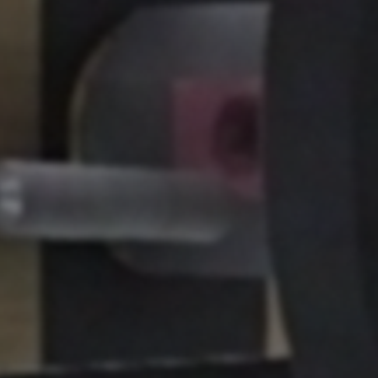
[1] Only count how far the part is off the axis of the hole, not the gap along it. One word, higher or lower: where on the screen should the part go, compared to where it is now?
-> higher

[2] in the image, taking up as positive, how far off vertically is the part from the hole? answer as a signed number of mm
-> -6.4 mm

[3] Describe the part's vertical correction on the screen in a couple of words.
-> Move it up

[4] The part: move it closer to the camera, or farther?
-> Farther

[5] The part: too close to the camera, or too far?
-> Too close
